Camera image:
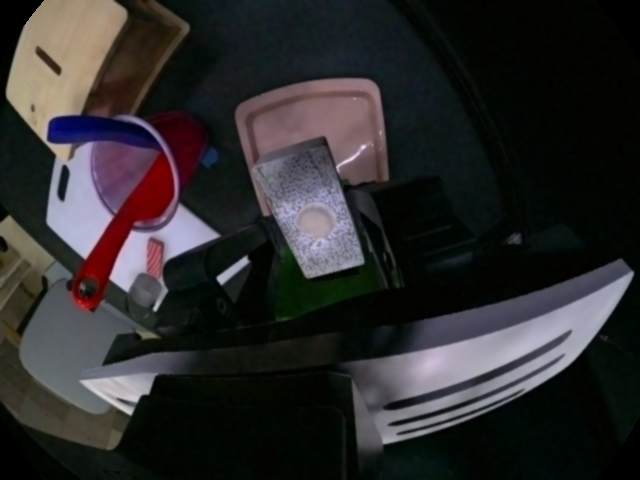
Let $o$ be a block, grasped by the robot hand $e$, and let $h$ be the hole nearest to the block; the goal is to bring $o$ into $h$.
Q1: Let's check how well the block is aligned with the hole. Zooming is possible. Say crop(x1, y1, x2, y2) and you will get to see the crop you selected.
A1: crop(170, 80, 450, 360)
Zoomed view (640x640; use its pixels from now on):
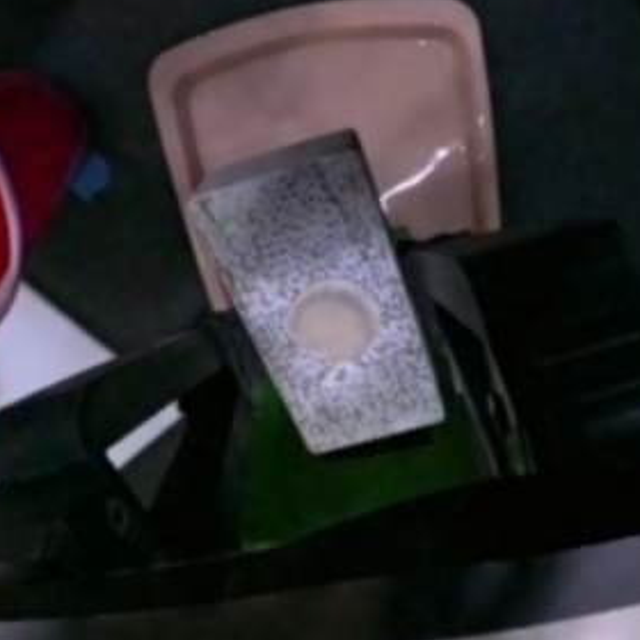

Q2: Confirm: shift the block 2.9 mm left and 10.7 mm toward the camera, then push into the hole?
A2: No. That move goes the wrong way. Tilt the block's back end 8 degrees right and 3 degrees toward the camera, pivoting on its leading end. Shift the block 2.9 mm left and 10.7 mm away from the camera. Then push it straight in.

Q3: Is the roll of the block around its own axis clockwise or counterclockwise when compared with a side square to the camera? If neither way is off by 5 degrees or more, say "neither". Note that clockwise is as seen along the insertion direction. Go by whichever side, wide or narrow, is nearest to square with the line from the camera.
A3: clockwise

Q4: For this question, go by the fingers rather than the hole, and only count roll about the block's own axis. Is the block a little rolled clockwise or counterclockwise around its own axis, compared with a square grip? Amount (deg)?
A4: 1 degree clockwise

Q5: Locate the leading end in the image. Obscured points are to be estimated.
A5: (376, 411)

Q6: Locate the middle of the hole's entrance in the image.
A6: (369, 428)

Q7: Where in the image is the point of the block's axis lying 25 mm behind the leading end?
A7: (345, 337)

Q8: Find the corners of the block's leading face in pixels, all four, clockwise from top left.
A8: (314, 403), (435, 370), (446, 420), (312, 455)

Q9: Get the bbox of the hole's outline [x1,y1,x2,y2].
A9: [308, 393, 435, 466]

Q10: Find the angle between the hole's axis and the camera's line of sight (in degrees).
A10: 47

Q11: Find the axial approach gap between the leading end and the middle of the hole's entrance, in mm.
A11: 15.5

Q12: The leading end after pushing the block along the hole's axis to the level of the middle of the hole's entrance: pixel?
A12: (384, 451)

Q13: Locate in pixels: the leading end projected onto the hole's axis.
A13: (360, 389)

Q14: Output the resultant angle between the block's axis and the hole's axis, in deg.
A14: 8
